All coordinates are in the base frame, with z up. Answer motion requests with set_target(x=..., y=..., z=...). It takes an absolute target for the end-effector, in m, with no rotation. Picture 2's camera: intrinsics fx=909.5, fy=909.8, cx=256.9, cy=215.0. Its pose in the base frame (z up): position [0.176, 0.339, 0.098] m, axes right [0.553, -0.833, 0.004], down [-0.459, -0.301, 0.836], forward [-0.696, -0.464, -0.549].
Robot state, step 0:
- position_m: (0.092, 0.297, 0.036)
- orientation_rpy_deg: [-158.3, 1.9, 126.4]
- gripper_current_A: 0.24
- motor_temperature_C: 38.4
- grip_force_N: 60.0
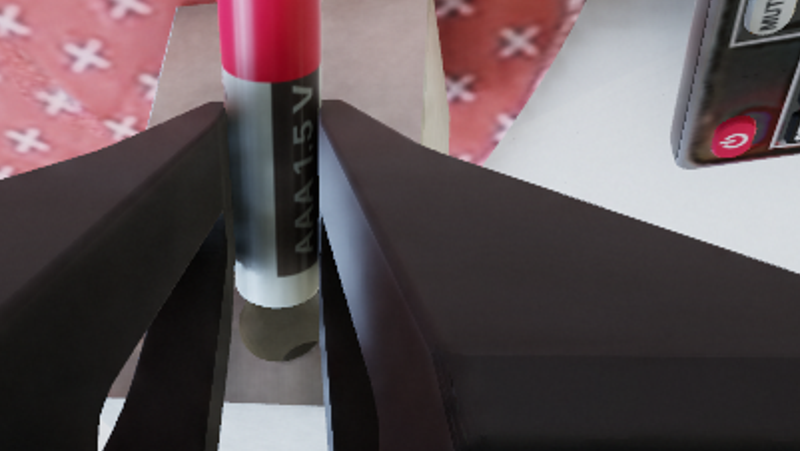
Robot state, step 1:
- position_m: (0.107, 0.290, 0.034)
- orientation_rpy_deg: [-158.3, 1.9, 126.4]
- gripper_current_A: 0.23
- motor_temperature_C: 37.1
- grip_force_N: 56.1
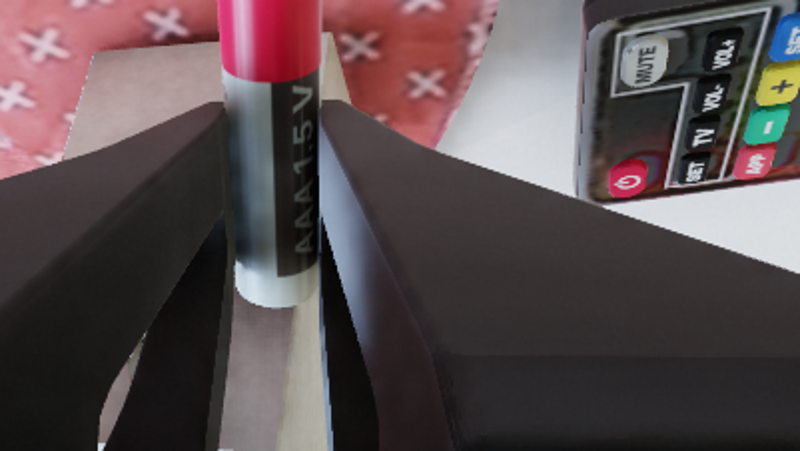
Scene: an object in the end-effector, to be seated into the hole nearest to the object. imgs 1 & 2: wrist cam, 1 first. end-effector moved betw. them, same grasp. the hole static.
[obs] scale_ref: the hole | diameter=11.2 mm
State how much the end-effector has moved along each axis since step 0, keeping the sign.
(0.015, -0.007, -0.002)
